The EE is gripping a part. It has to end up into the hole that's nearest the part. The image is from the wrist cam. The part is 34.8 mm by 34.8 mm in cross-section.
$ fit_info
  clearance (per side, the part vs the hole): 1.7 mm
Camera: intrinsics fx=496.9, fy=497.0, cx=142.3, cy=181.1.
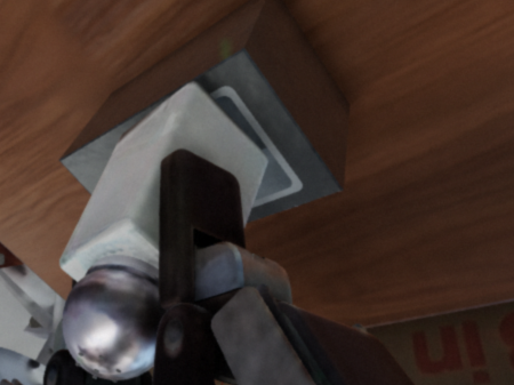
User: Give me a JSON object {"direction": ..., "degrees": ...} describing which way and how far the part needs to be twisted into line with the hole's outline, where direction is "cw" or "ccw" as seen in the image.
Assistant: {"direction": "cw", "degrees": 6}

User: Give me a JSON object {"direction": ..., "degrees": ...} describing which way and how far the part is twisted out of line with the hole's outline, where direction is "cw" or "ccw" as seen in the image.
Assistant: {"direction": "ccw", "degrees": 6}

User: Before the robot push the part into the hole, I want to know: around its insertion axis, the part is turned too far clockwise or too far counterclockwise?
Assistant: Too far counterclockwise

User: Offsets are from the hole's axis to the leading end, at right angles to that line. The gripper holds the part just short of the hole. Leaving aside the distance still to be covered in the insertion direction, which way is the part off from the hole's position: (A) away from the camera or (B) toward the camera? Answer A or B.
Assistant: B

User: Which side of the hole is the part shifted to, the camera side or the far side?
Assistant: The camera side, 7.0 mm.

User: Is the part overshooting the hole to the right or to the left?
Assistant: left

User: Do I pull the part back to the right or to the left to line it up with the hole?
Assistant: right
